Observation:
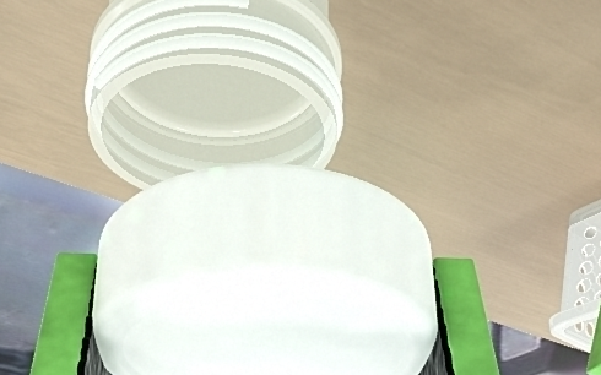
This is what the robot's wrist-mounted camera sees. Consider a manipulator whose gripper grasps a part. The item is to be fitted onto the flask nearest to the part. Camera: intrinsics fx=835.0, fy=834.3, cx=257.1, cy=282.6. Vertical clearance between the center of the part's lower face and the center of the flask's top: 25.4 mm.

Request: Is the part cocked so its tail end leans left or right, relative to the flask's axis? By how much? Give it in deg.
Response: 0°
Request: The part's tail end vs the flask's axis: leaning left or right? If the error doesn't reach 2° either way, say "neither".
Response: neither
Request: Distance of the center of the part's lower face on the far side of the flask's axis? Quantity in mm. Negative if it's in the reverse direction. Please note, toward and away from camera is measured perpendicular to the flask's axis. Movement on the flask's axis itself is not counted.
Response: -2
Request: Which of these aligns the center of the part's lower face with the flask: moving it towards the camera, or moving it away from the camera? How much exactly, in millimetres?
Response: Away, 2 mm
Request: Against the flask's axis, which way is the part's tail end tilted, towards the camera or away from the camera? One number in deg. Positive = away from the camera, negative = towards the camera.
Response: -1
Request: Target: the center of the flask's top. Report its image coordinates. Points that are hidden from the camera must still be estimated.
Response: (211, 139)
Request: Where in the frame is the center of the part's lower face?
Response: (264, 256)
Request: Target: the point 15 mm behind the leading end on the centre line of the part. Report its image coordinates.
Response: (263, 338)
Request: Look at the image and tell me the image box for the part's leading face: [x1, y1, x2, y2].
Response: [99, 159, 429, 325]
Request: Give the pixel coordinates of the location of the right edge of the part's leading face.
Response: (425, 261)
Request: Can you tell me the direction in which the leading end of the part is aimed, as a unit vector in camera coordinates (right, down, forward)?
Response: [0.01, -0.88, 0.47]
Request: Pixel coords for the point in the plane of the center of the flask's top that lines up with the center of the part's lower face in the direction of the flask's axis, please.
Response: (266, 133)
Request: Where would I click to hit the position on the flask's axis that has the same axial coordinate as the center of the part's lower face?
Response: (205, 261)
